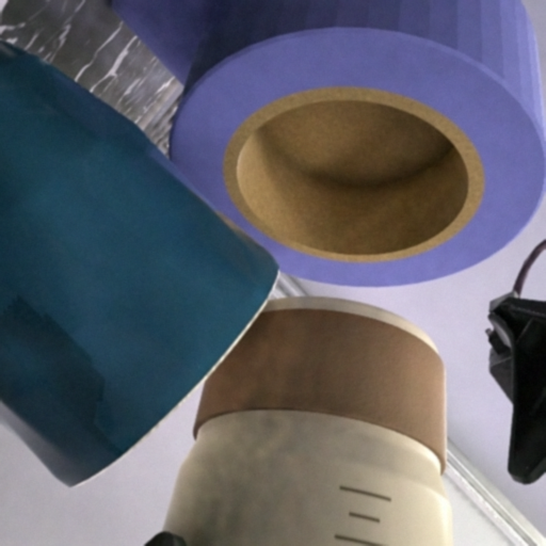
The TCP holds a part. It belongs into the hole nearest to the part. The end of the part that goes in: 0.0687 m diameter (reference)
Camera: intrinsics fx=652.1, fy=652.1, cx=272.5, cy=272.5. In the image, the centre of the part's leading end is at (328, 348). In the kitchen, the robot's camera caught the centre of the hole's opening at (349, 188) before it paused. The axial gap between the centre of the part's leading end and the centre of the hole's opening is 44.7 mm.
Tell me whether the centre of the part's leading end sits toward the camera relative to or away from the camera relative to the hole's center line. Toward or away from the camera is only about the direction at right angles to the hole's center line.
Away
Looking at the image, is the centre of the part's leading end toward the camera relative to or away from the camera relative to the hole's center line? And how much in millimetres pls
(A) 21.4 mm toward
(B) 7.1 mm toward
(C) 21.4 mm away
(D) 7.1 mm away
C
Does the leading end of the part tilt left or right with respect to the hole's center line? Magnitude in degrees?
0°
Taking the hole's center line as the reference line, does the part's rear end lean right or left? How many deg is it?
0°
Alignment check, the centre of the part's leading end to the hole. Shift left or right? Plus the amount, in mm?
0.4 mm right
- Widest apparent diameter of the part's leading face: 216 px
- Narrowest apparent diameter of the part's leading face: 96 px
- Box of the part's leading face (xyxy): [223, 292, 438, 391]
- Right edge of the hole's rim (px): (465, 201)
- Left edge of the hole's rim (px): (237, 176)
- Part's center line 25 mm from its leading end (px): (319, 429)
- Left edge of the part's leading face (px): (224, 335)
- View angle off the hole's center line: 49°
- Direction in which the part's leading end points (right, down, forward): [0.15, -0.84, 0.53]
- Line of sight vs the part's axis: 64°
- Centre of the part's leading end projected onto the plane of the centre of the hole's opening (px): (343, 230)
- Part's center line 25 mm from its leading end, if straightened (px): (319, 428)
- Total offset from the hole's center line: 21.4 mm
